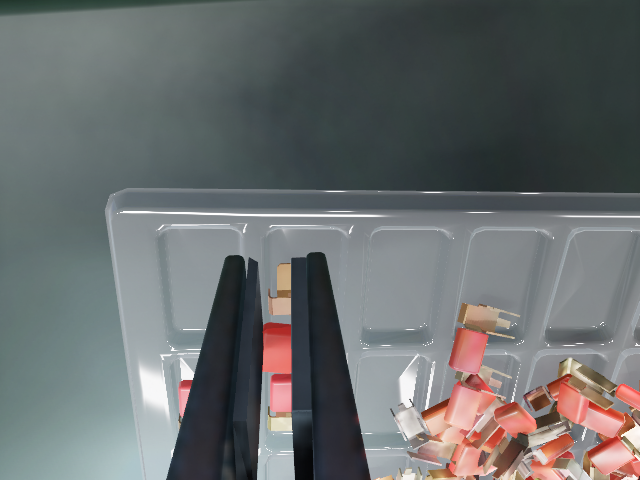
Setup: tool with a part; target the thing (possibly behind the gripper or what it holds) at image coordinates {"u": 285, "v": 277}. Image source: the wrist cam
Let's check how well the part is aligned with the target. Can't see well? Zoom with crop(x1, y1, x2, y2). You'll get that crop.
crop(210, 250, 360, 400)
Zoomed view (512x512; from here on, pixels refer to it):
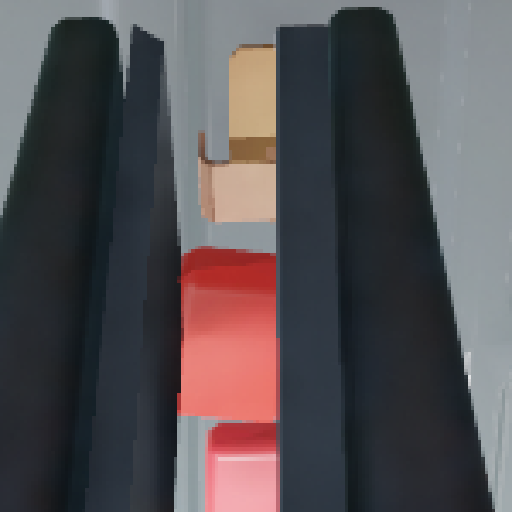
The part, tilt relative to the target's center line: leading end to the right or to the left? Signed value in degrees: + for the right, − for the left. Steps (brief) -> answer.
Leading end at (233, 309)
10 mm back along its center line: (231, 417)
If it were straight, that would be at (235, 415)
The difference has a component of 4.2 px to the left
At about 16.45 px/mm, that's 4.2 / 16.45 = 0.3 mm
Its tail end leans asin(0.3 / 10) = 2° that way, so its leading end points to the right
Answer: 2
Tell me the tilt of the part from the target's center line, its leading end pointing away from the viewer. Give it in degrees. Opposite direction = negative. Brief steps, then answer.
If it were straight, the part would be seen about 40° from end-on
It's seen about 41° from end-on
Its tail end leans 41 - 40 = 1° away from the viewer, so its leading end points toward the viewer
Answer: -1
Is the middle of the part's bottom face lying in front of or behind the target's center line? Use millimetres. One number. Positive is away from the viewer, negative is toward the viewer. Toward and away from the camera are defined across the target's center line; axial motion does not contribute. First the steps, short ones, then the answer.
Leading end at (233, 309), target at (259, 93)
Gap along the axis ≈ 22.5 mm
Pushed straight on, it lands at (230, 111)
Its miss has a component of 17.3 px away from the viewer
Scale that way ≈ 11.28 px/mm
Offset = 17.3 / 11.28 = 1.5 mm
Answer: 1.5
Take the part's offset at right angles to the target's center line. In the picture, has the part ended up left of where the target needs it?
Yes
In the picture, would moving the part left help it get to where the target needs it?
No
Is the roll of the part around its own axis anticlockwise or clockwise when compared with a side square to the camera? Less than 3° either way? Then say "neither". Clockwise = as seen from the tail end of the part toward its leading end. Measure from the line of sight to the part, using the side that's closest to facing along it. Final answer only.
clockwise
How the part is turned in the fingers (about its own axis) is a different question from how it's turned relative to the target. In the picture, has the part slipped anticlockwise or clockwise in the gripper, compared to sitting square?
clockwise
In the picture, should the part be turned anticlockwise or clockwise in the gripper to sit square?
anticlockwise
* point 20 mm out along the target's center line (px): (265, 265)
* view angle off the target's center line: 34°
